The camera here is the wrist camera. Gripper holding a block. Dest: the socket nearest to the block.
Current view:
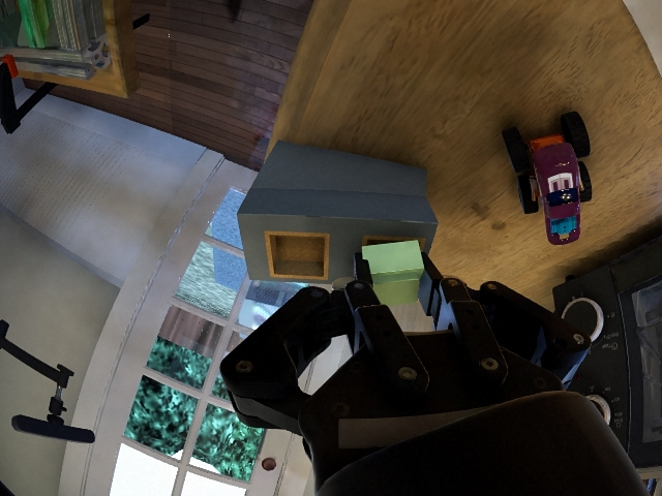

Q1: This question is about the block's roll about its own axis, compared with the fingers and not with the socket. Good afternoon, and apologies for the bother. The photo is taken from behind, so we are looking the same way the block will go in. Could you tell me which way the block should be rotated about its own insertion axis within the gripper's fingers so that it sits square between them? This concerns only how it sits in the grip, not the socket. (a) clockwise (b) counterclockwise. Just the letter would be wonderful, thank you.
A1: a
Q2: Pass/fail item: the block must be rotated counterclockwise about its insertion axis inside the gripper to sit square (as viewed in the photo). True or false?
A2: False
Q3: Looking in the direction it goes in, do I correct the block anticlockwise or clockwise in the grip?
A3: clockwise
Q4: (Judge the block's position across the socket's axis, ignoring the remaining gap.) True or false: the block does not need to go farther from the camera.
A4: False
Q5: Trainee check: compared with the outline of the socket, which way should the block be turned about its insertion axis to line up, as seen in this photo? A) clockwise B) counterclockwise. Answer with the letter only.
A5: A
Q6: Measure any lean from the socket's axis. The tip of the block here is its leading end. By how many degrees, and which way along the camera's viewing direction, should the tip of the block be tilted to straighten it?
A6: 10.8° away from the camera
